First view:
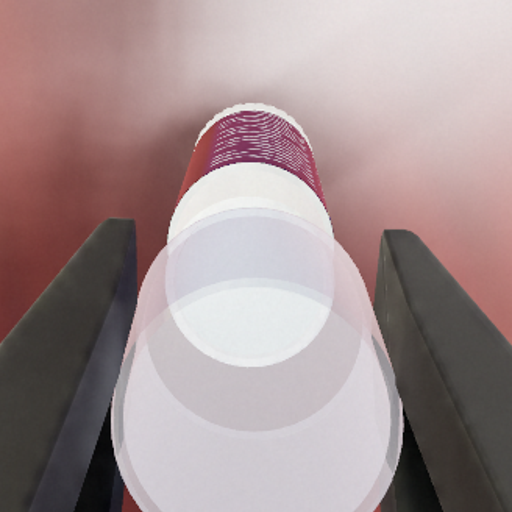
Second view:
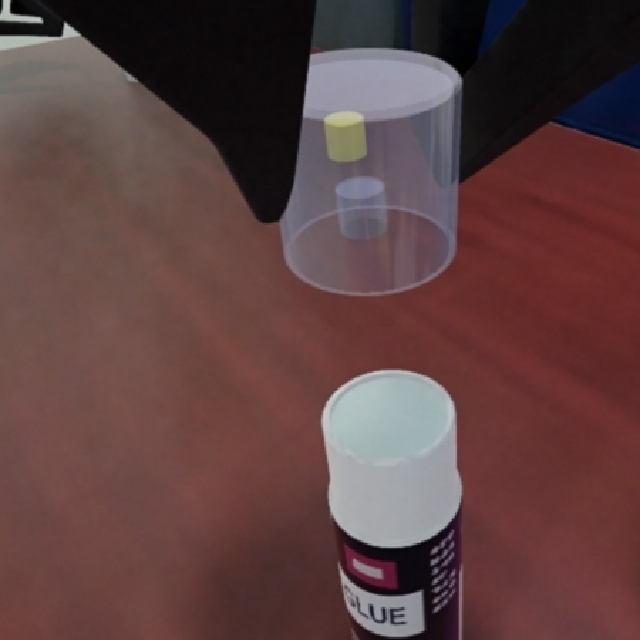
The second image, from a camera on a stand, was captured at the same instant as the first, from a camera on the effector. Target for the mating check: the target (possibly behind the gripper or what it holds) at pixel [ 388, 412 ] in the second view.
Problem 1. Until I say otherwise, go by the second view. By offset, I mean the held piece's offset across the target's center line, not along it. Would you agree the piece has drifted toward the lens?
No

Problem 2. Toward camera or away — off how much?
4.0 mm away from the camera.

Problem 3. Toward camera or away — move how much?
4.0 mm toward the camera.

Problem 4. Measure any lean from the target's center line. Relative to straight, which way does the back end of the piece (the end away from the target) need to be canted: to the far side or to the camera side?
Far side

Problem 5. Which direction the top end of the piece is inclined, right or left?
It is inclined to the right.

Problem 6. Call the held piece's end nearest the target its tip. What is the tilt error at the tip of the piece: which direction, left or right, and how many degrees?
Left, 2°

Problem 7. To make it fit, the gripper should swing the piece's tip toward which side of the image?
Right

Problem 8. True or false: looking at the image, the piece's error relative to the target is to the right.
False
